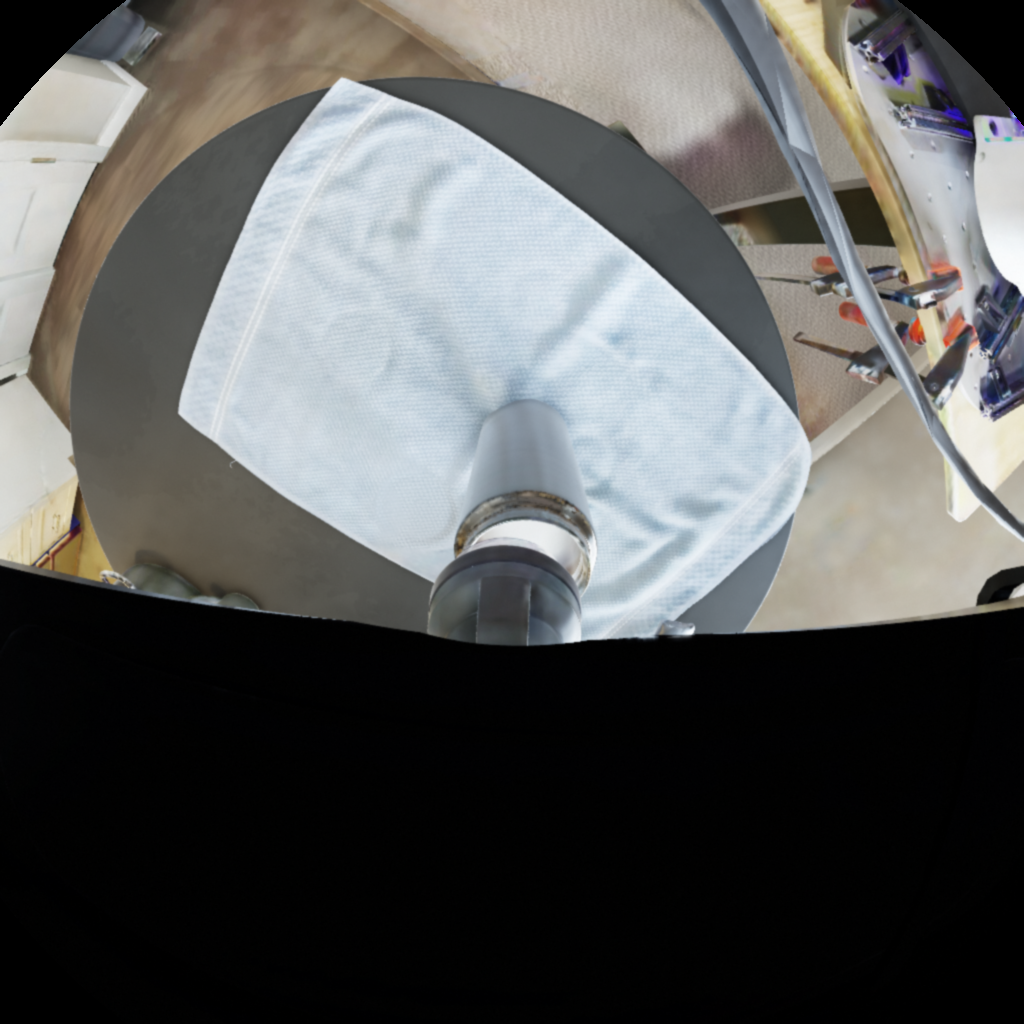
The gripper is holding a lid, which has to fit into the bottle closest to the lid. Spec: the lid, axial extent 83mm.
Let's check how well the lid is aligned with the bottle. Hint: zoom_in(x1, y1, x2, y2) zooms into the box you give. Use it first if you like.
zoom_in(350, 450, 670, 770)
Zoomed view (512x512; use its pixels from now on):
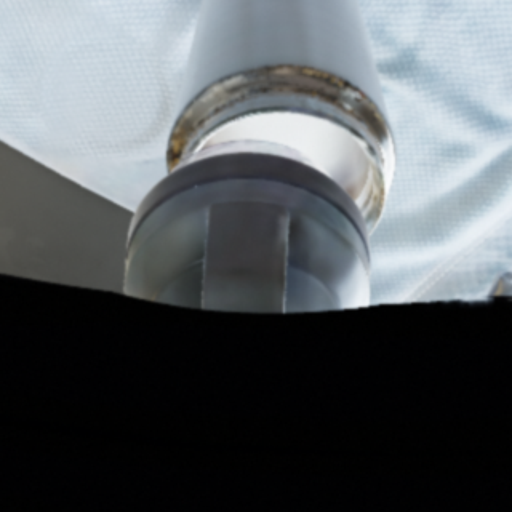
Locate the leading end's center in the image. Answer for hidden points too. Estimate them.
(249, 223)
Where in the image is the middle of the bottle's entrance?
(281, 199)
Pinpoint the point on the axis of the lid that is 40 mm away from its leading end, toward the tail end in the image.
(246, 299)
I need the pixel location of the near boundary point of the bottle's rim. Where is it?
(284, 113)
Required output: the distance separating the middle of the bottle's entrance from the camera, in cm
24.8 cm
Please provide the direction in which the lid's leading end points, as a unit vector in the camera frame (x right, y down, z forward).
[0.02, -0.43, 0.90]
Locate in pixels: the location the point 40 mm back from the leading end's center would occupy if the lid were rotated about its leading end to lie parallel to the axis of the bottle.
(246, 307)
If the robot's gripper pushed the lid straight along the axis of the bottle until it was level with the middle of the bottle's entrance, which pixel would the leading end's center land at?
(250, 215)
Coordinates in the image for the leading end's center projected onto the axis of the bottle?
(281, 208)
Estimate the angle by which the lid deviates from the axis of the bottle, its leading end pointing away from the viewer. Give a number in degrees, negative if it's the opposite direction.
5
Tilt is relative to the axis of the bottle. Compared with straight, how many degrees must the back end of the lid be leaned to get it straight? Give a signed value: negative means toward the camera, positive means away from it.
+5°
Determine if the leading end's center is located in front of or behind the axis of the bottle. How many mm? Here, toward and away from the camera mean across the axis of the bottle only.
behind, 7 mm
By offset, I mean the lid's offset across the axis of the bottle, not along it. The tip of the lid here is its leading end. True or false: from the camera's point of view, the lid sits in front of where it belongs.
False
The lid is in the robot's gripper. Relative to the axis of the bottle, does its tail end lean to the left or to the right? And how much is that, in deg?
0°
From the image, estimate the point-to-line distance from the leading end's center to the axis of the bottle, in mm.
13 mm
